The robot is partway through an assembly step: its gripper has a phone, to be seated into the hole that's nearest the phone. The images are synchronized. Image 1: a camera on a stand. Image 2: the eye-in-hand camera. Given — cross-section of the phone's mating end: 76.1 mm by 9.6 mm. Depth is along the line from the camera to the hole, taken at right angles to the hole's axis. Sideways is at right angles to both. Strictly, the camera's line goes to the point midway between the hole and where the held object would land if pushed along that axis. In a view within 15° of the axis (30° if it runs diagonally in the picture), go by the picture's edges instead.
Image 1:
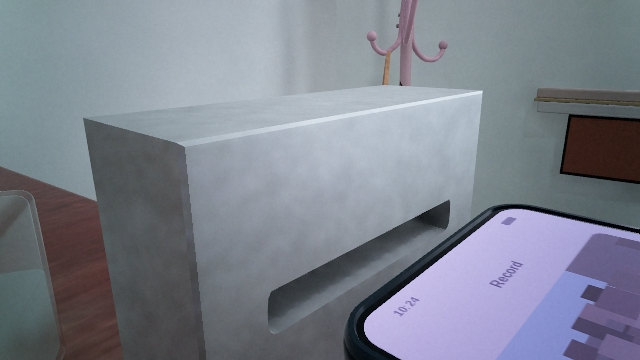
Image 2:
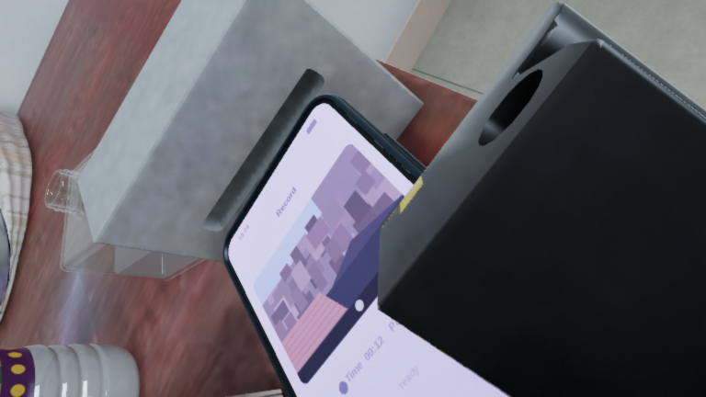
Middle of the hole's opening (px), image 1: (380, 253)
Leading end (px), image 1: (429, 263)
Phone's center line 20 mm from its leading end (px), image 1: (513, 292)
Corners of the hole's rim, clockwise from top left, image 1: (266, 293), (451, 198), (448, 228), (268, 339)
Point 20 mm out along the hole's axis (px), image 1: (450, 279)
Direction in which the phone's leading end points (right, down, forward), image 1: [-0.71, -0.18, 0.68]
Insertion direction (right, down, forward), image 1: [-0.73, -0.19, 0.66]
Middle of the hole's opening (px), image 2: (261, 155)
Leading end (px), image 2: (273, 173)
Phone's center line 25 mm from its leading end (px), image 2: (304, 216)
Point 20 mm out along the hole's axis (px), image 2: (284, 184)
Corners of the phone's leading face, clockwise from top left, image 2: (311, 94), (329, 103), (242, 240), (221, 238)
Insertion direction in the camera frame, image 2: [-0.54, -0.58, 0.60]
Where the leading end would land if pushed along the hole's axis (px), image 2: (257, 153)
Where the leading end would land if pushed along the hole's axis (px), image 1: (380, 245)
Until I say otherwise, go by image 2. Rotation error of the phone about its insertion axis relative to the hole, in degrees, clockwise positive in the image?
-4.7
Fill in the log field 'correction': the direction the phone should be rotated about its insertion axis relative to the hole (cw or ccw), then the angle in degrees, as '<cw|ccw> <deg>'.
cw 4.7
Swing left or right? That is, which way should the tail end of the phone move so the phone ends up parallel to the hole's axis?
Right
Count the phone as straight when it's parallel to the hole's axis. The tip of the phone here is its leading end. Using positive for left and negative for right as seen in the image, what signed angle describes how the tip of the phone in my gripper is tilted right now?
-1.9°
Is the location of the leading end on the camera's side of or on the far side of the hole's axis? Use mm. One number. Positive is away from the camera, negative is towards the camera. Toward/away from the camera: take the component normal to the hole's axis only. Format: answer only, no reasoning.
-2
